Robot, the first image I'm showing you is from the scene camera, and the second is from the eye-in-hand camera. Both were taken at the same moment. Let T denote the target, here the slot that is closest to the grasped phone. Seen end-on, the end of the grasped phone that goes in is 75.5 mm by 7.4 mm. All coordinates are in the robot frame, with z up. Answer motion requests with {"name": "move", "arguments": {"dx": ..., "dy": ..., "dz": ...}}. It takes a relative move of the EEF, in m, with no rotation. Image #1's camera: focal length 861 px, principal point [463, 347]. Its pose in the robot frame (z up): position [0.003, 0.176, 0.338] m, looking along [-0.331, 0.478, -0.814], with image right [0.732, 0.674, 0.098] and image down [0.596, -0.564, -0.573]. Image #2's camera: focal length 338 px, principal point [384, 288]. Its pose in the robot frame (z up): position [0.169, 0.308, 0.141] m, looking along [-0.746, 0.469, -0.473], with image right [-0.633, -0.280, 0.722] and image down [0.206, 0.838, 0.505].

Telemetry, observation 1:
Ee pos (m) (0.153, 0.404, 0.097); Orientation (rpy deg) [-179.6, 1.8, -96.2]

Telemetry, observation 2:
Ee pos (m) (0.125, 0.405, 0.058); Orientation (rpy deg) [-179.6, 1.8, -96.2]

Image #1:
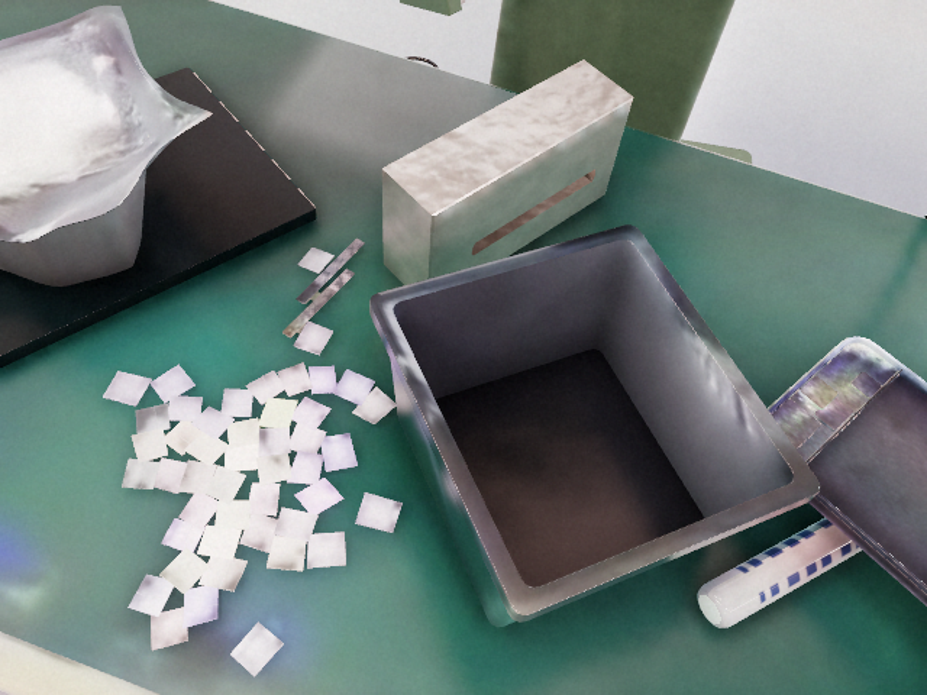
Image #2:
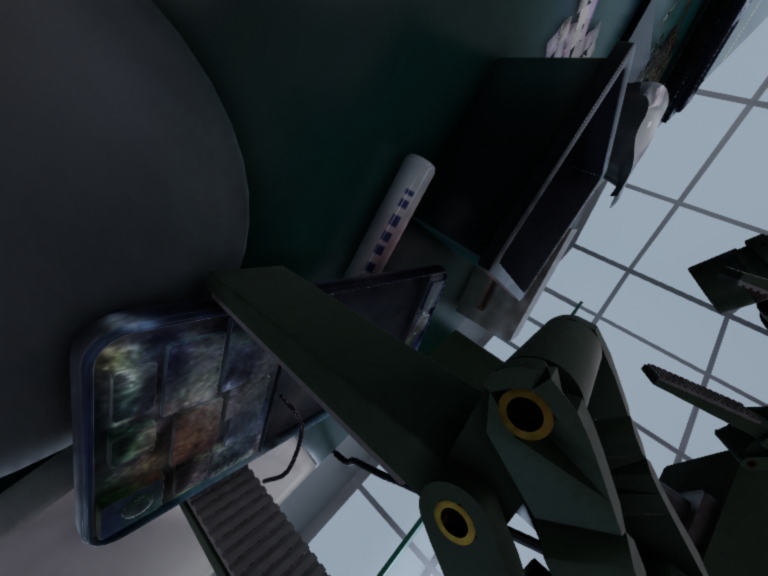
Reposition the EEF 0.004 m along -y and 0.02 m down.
{"name": "move", "arguments": {"dx": 0.000, "dy": -0.004, "dz": -0.020}}
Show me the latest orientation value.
[-179.6, 1.8, -96.2]
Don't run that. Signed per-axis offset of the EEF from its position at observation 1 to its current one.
(-0.028, 0.001, -0.039)
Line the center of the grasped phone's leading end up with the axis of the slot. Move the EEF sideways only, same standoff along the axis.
{"name": "move", "arguments": {"dx": -0.002, "dy": -0.016, "dz": -0.007}}
